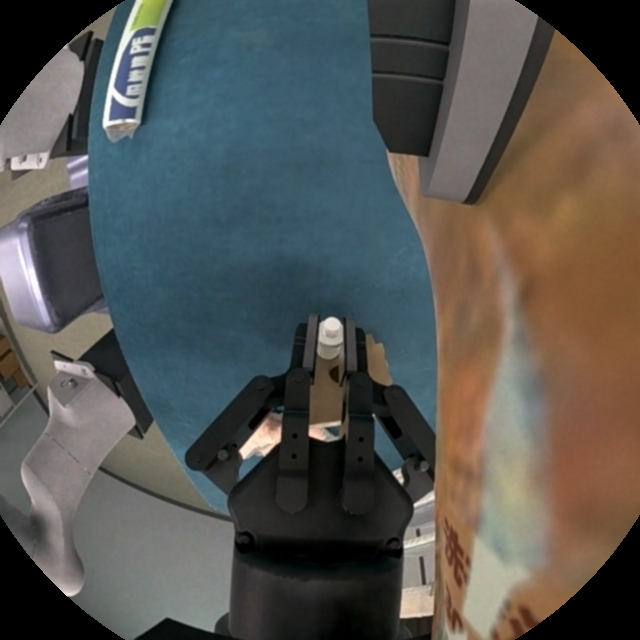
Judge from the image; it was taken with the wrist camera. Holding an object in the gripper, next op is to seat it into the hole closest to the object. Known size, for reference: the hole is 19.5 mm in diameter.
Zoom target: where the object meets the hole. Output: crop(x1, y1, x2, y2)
crop(290, 310, 390, 410)
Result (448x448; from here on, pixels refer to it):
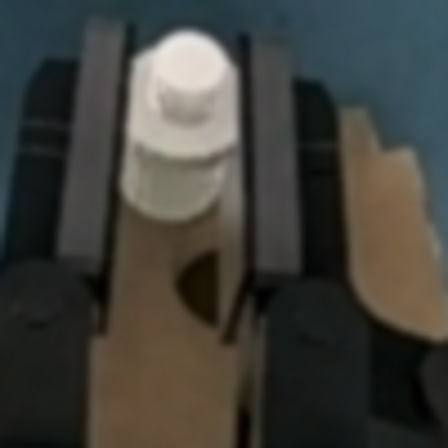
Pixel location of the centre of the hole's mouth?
(235, 270)
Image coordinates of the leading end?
(169, 177)
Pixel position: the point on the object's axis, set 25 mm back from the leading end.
(187, 75)
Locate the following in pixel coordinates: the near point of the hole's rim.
(229, 331)
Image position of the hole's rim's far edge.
(240, 212)
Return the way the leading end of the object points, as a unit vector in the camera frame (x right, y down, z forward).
[-0.07, 0.61, 0.79]
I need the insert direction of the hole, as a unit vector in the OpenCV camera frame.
[0.02, 0.49, 0.87]
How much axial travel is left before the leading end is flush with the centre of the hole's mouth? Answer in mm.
17 mm
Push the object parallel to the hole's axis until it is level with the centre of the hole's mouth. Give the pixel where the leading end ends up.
(168, 219)
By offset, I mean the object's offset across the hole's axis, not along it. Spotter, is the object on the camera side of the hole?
No
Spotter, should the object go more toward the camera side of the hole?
Yes
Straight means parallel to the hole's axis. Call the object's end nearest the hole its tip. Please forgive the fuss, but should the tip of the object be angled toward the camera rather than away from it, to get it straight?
No
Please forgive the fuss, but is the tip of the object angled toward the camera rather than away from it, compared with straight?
Yes
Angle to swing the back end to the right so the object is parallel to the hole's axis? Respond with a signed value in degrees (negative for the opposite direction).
-4
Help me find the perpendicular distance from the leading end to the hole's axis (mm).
13 mm
